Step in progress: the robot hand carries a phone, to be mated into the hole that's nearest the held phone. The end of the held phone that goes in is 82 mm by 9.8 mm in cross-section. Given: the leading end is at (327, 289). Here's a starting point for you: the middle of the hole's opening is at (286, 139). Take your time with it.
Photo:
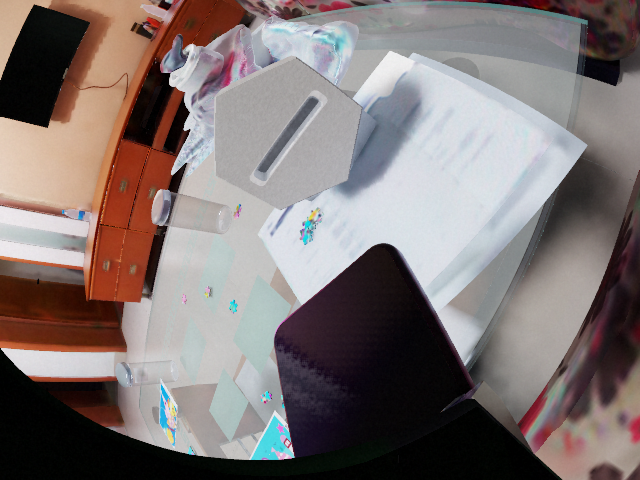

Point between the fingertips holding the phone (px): (363, 439)
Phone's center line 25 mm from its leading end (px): (340, 332)
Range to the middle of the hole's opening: 24.9 cm
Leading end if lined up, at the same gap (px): (312, 243)
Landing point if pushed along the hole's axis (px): (295, 170)
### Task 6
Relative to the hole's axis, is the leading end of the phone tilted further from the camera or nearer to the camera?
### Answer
Nearer
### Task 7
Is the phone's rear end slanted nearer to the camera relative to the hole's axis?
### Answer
No
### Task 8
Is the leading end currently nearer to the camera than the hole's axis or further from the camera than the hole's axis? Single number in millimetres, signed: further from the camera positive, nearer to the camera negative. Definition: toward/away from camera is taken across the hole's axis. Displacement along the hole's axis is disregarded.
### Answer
30.1
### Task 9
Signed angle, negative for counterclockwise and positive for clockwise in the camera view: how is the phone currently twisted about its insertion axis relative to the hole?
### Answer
5°
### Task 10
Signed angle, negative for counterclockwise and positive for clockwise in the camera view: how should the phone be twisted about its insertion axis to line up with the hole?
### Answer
-5°
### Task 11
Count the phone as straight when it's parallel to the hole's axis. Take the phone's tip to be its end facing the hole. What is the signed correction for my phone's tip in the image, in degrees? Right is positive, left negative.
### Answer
2°
